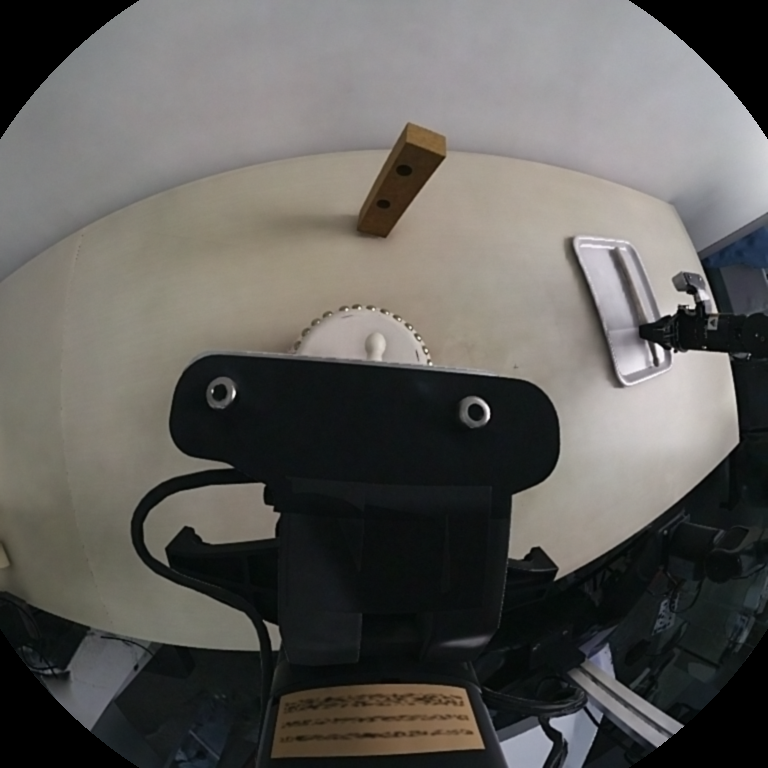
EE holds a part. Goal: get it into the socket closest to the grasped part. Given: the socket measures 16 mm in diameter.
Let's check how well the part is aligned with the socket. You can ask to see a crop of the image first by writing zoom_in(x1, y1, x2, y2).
zoom_in(290, 150, 590, 450)
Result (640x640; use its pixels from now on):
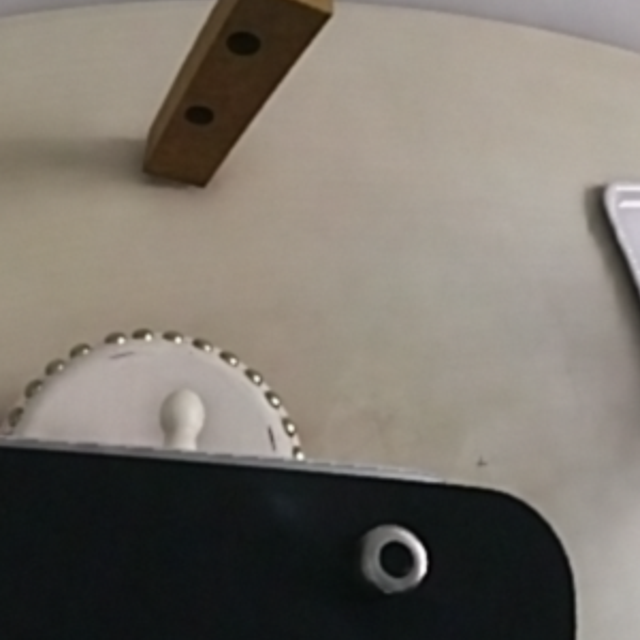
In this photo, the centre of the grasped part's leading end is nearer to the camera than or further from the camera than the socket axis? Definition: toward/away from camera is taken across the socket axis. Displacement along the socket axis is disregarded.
nearer
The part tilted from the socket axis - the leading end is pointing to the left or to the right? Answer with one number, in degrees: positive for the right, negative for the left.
-1
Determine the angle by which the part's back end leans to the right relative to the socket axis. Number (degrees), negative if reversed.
1
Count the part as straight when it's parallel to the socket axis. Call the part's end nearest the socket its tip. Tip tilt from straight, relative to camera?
12° away from the camera.
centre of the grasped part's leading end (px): [183, 391]
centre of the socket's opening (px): [243, 43]
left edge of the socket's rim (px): [226, 42]
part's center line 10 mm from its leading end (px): [181, 417]
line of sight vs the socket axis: 42°
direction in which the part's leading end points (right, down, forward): [0.06, -0.93, 0.35]
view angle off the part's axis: 60°
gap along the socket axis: 178 mm
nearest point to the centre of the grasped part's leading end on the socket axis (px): [211, 399]
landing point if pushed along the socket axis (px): [222, 32]
